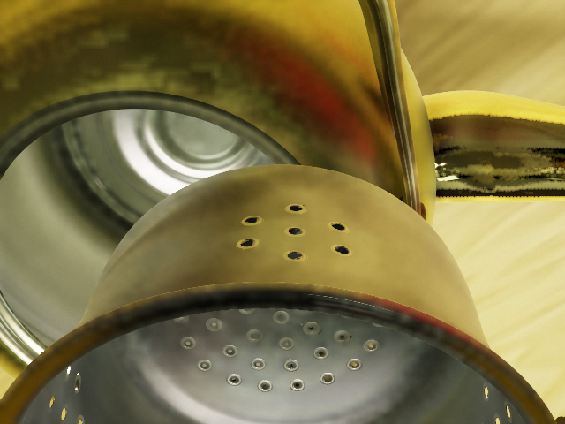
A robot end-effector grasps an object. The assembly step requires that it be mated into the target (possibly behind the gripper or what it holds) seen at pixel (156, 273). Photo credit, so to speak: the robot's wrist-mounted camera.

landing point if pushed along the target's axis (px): (284, 263)
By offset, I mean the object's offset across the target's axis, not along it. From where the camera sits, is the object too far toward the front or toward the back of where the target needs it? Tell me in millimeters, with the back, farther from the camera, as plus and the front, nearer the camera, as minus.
-7.6 mm
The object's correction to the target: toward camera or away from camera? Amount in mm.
Away from camera, 7.6 mm.
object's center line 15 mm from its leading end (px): (281, 372)
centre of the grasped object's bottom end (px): (283, 315)
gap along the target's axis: 17.2 mm
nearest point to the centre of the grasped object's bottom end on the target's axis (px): (139, 326)
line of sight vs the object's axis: 38 degrees
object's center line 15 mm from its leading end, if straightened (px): (282, 372)
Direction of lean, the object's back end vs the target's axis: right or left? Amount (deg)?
left, 1 degree
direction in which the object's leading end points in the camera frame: [0.02, -0.49, 0.87]
